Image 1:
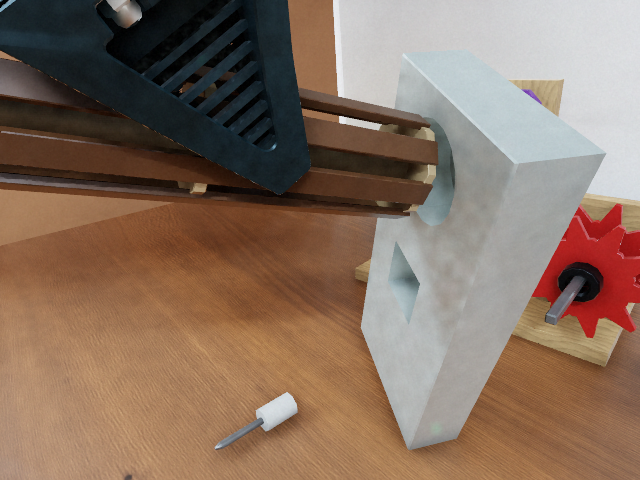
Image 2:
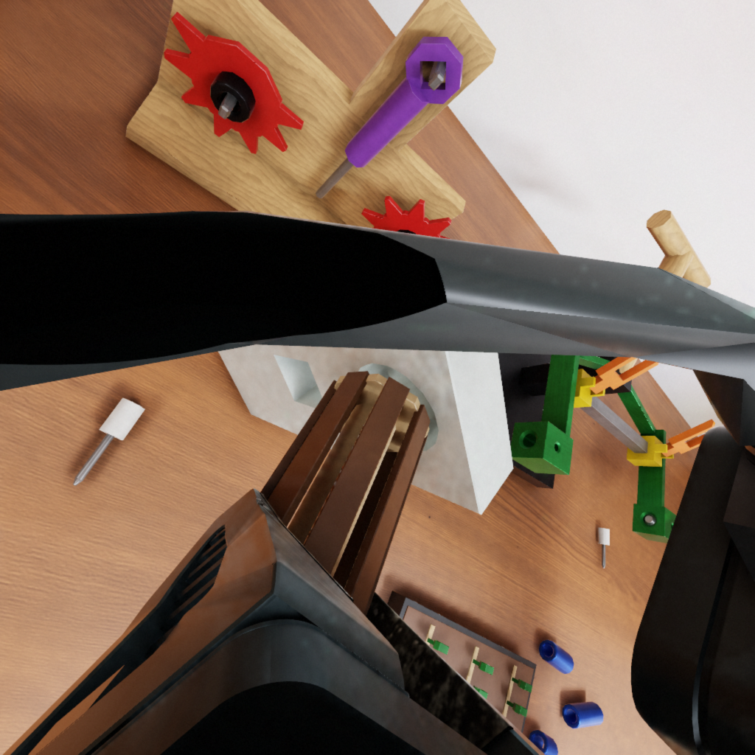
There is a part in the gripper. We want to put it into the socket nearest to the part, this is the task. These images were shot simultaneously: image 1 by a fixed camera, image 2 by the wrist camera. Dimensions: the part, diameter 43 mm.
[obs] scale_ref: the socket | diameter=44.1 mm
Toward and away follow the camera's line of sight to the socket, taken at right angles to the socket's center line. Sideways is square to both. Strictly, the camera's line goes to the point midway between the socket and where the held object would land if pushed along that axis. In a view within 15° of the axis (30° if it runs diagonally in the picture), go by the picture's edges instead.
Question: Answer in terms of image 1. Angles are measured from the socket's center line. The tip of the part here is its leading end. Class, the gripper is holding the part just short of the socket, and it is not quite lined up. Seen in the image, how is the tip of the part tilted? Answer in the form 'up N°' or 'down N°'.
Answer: down 11°
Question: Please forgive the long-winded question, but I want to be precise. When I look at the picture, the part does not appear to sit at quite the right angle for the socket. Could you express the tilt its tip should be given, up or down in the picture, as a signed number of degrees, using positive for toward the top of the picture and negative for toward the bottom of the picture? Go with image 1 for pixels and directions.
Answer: +11°
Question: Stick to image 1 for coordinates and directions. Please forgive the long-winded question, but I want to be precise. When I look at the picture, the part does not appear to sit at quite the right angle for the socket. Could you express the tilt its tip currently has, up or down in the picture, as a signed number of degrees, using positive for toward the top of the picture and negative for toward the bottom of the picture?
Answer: -11°
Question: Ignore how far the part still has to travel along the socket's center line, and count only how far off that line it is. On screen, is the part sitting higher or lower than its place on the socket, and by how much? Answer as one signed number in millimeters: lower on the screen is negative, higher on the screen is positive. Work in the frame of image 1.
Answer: +3.6 mm
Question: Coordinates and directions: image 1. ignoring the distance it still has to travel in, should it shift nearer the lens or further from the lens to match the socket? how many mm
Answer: nearer the lens, 3.6 mm
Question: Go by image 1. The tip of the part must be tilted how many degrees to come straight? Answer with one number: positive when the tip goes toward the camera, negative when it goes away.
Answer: +17°
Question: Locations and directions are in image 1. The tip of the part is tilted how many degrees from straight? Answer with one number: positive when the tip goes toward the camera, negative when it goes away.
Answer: -17°
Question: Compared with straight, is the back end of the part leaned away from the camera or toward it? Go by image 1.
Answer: Toward the camera
